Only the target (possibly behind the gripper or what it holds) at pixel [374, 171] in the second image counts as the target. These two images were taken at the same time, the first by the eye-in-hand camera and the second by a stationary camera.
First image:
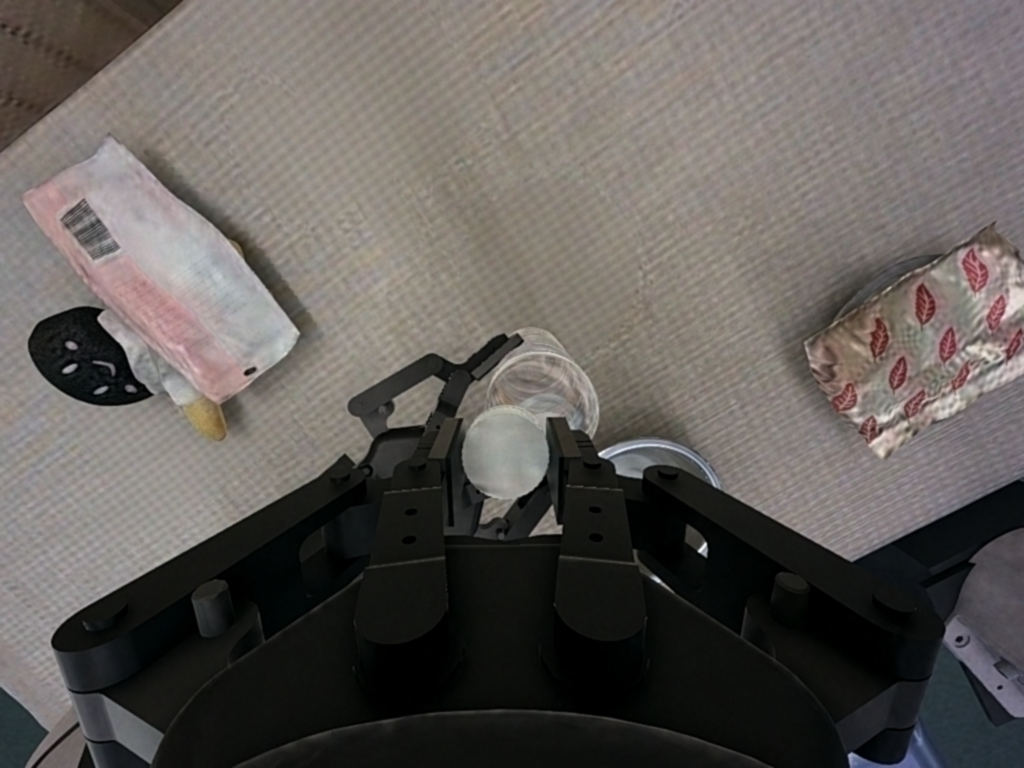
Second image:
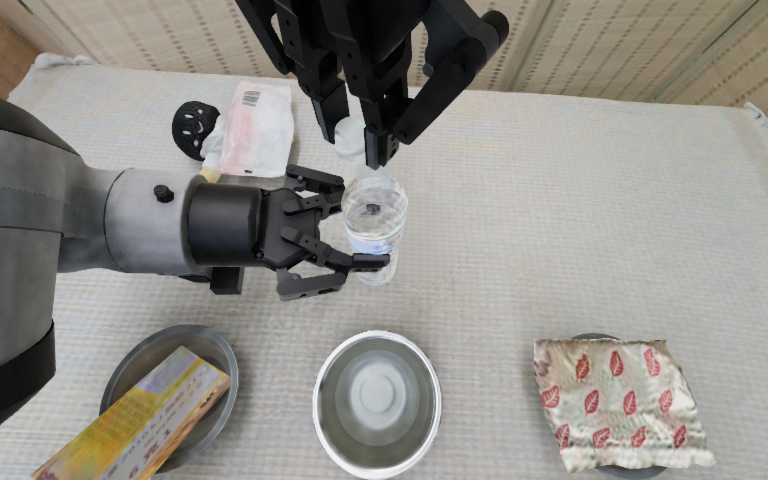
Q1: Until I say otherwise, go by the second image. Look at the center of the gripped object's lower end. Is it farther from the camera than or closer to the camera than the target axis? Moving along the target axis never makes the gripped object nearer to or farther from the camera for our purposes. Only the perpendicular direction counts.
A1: farther
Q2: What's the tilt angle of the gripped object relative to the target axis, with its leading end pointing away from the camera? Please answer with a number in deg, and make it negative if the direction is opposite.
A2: -6
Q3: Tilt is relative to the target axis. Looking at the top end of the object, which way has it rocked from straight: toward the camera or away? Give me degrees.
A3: Away from the camera, 6°
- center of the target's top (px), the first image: (547, 441)
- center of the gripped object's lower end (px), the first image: (505, 445)
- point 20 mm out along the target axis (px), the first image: (551, 461)
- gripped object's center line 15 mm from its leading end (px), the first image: (504, 456)
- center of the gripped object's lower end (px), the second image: (357, 149)
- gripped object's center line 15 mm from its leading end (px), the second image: (357, 131)
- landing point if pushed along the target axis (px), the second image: (357, 158)
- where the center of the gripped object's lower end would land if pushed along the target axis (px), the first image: (506, 436)
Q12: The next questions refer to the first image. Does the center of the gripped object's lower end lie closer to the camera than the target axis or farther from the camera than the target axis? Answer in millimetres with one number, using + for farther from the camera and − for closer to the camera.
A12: -3.4
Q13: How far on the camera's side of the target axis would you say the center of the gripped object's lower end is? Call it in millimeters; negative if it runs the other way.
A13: +3.4
